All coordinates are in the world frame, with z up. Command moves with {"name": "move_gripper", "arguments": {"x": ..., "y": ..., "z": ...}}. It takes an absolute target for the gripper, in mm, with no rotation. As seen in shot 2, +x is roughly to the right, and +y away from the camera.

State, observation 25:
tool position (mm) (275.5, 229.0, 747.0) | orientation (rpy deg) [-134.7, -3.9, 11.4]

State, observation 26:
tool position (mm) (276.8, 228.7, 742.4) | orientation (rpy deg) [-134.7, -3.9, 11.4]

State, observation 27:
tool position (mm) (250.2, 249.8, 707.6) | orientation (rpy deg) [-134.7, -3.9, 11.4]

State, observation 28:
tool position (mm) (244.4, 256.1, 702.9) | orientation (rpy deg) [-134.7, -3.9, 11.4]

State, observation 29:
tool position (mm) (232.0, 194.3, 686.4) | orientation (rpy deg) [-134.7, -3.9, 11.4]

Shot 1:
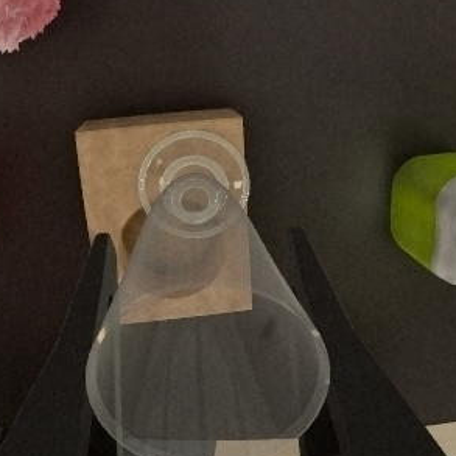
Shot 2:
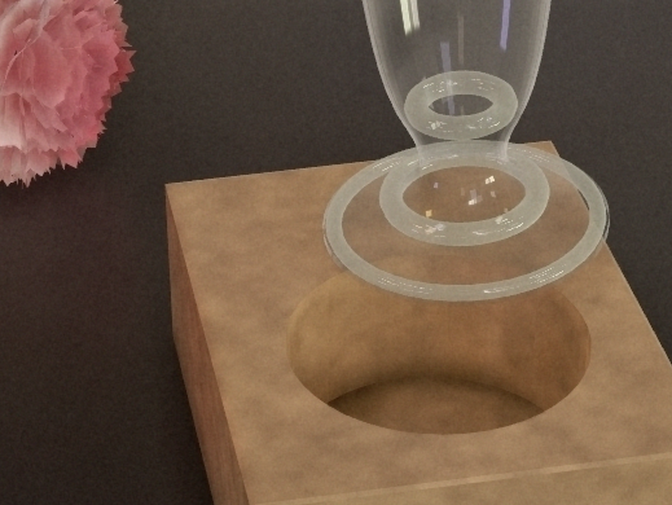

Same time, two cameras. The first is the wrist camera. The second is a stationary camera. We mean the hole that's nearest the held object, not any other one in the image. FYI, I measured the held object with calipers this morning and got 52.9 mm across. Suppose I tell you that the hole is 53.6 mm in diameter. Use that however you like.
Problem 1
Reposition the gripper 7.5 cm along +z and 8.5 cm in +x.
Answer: {"name": "move_gripper", "arguments": {"x": 317.0, "y": 194.3, "z": 761.4}}
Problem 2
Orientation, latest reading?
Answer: [-134.7, -3.9, 11.4]
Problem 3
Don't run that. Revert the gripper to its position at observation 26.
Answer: {"name": "move_gripper", "arguments": {"x": 276.8, "y": 228.7, "z": 742.4}}
